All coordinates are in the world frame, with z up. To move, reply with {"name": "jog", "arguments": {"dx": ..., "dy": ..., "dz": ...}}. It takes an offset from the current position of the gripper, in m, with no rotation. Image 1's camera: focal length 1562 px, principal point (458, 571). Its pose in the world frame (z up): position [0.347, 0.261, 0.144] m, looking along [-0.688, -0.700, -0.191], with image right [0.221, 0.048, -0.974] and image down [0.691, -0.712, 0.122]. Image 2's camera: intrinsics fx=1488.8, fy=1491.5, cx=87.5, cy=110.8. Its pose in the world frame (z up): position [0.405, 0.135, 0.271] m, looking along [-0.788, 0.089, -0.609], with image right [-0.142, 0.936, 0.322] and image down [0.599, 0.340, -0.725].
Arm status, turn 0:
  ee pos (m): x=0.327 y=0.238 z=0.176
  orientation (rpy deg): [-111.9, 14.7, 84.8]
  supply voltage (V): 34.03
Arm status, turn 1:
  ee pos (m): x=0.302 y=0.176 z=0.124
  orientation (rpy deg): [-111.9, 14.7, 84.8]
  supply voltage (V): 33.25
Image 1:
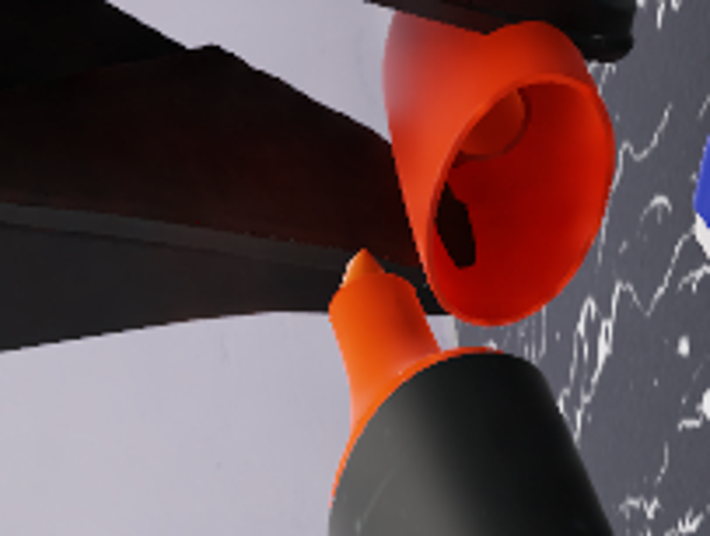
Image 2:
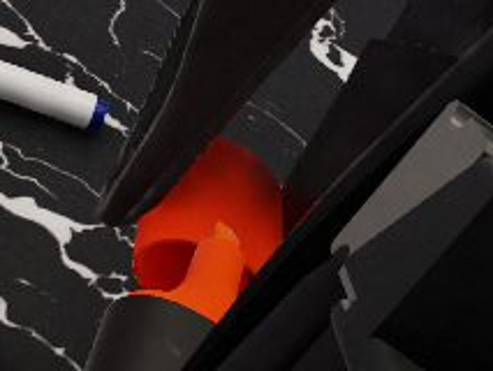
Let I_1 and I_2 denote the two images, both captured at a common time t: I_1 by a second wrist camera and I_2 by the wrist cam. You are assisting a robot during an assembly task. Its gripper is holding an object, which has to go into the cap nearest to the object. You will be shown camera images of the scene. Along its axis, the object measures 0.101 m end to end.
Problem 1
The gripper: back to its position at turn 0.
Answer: {"name": "jog", "arguments": {"dx": 0.025, "dy": 0.062, "dz": 0.052}}
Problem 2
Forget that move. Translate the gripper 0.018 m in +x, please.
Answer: {"name": "jog", "arguments": {"dx": 0.018, "dy": 0.000, "dz": 0.000}}
